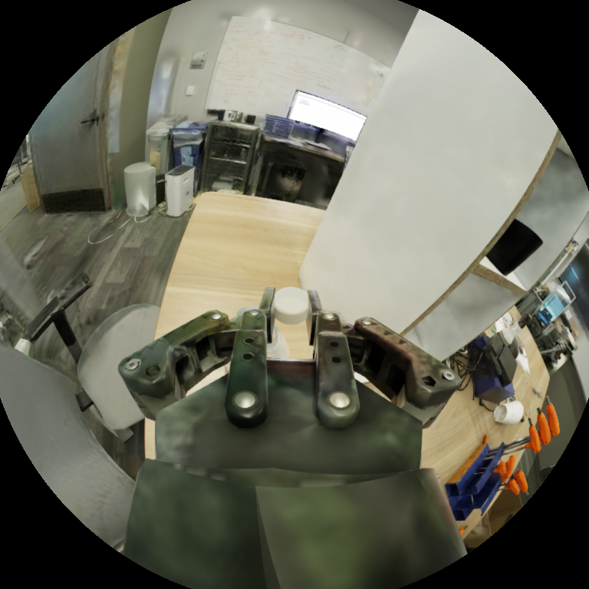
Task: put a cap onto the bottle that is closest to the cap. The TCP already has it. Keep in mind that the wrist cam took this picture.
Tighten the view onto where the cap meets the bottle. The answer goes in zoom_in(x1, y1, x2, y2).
zoom_in(230, 270, 330, 370)
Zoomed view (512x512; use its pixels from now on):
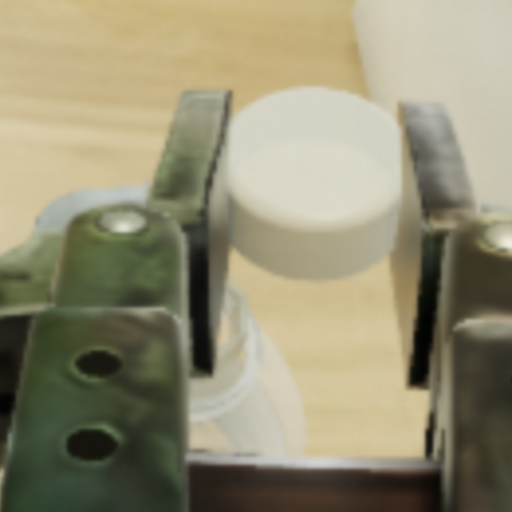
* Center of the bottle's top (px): [192, 306]
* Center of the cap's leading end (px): [312, 207]
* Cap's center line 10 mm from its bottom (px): [315, 155]
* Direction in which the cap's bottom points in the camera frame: [-0.05, 0.71, 0.70]
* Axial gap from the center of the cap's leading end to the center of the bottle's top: 35.6 mm
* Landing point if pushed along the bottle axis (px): [248, 335]

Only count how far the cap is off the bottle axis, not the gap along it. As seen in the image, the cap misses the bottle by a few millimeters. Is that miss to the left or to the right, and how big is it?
To the right, 10.1 mm

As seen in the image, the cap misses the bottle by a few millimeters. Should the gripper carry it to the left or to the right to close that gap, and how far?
To the left, 10.1 mm

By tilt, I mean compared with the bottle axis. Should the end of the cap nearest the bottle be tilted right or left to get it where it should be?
left
